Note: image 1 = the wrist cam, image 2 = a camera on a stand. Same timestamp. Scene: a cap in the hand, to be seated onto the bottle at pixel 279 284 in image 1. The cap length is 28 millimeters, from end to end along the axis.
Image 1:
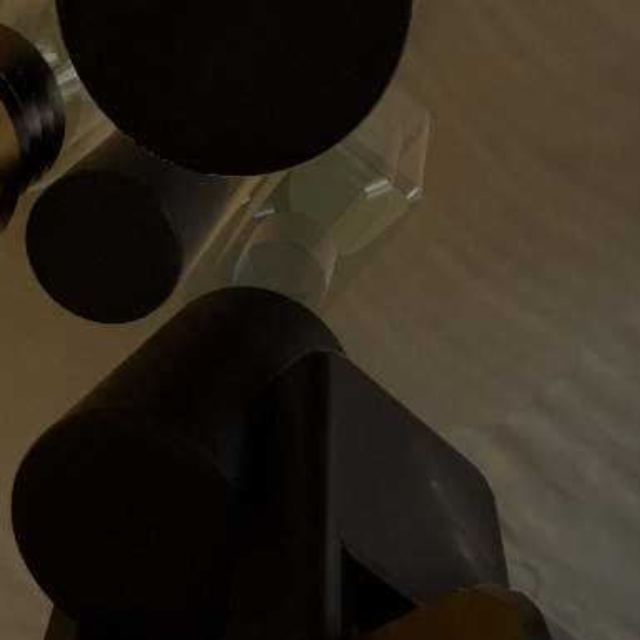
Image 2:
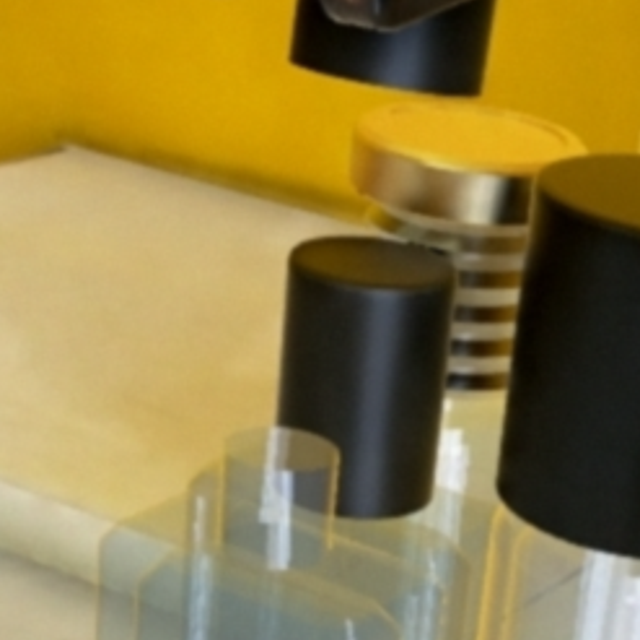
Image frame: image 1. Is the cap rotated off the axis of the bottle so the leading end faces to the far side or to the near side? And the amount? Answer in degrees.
1 degree to the far side
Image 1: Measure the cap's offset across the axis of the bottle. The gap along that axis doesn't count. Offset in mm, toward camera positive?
8 mm
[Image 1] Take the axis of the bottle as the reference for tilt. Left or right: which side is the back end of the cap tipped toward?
Left
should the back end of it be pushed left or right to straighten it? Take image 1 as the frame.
right
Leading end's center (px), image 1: [252, 385]
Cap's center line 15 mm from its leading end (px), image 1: [194, 459]
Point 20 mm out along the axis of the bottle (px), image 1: [251, 350]
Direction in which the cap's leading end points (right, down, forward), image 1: [0.31, -0.37, 0.88]
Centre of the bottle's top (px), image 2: [281, 449]
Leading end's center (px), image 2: [385, 77]
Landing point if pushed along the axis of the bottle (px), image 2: [349, 469]
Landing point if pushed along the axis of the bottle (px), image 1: [311, 233]
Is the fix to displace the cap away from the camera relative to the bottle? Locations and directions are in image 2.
Yes
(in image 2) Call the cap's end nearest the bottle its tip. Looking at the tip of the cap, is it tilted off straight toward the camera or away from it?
Toward
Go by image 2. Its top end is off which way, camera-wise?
Away from the camera.
